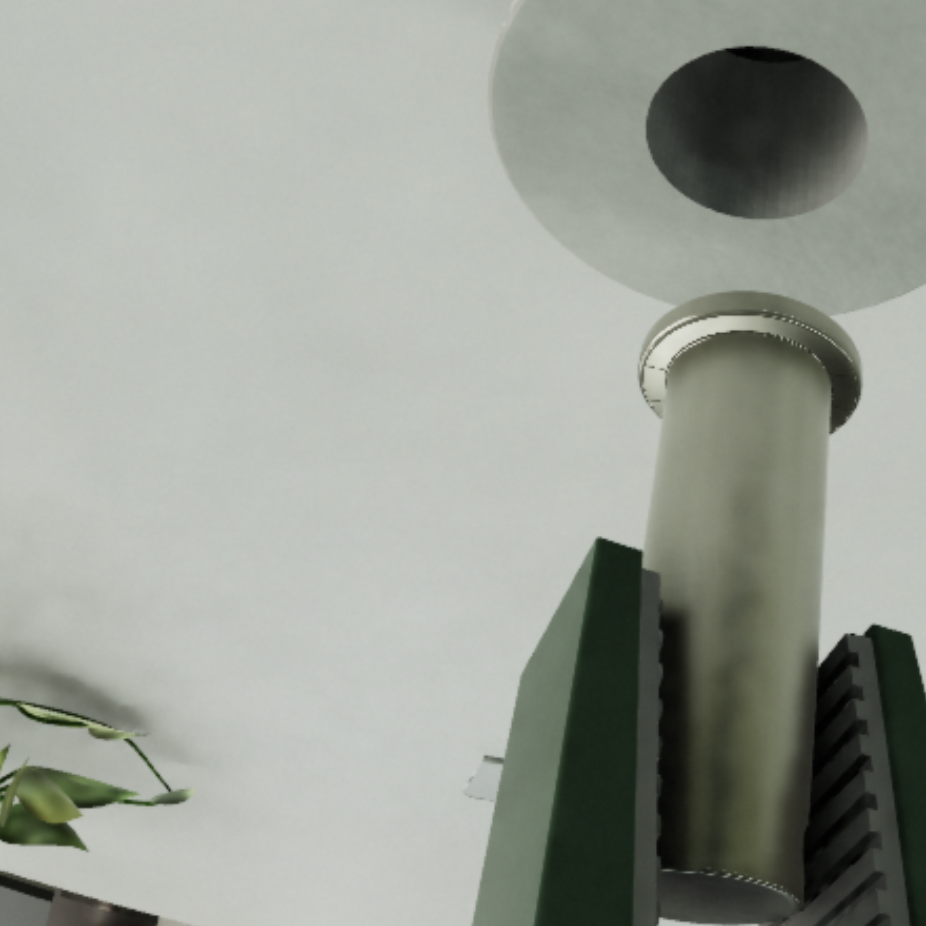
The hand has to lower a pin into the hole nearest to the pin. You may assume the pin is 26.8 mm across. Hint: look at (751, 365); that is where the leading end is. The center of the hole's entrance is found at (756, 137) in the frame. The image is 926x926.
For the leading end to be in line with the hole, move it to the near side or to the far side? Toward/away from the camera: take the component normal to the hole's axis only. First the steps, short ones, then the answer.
Leading end at (751, 365), hole at (756, 137)
Gap along the axis ≈ 29.7 mm
Pushed straight in, it lands at (766, 202)
Its miss has a component of 63.8 px to the far side
Scale that way ≈ 5.66 px/mm
Offset = 63.8 / 5.66 = 11.3 mm
Answer: Near side
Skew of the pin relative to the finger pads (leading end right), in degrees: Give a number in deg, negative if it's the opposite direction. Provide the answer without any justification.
0
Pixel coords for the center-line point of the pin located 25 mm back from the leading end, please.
(734, 540)
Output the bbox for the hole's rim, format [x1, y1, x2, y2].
[646, 46, 868, 219]
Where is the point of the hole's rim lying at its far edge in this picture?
(749, 218)
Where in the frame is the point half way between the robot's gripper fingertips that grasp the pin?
(714, 683)
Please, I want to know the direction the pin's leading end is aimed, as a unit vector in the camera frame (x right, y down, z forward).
[0.10, -0.82, 0.56]
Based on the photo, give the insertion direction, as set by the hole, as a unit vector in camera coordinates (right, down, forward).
[0.11, -0.82, 0.56]
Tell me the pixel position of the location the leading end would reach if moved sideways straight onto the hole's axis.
(739, 299)
